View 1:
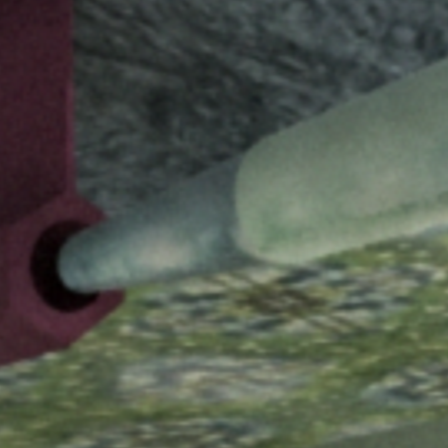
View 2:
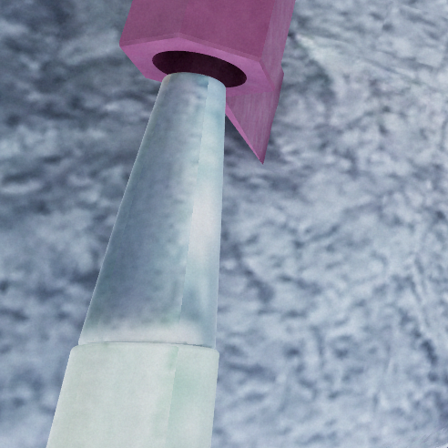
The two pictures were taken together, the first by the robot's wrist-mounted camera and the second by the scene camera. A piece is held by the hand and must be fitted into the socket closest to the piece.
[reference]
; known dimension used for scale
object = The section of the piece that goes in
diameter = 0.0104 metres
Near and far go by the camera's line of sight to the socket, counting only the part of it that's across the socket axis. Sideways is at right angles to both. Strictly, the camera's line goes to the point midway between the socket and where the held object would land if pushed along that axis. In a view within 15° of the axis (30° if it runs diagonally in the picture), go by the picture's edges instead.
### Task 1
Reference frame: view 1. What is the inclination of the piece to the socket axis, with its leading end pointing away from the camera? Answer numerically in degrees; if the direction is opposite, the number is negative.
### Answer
4
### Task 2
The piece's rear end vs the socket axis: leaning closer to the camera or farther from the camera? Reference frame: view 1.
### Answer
closer
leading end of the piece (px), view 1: (83, 262)
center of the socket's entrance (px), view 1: (70, 265)
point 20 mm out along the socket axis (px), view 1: (189, 229)
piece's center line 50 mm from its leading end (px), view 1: (381, 171)
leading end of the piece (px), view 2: (195, 82)
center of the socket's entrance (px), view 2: (200, 70)
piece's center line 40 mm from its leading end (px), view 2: (131, 389)
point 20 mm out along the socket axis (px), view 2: (162, 208)
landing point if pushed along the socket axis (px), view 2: (199, 69)
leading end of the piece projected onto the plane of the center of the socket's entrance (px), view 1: (71, 266)
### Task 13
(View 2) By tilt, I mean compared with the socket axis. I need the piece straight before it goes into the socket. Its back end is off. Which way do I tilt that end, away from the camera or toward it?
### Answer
Away from the camera.
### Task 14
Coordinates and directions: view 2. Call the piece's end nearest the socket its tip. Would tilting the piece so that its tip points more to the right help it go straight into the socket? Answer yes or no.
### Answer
yes
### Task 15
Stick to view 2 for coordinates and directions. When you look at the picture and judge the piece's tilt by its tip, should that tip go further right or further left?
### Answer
The tip should go further right.
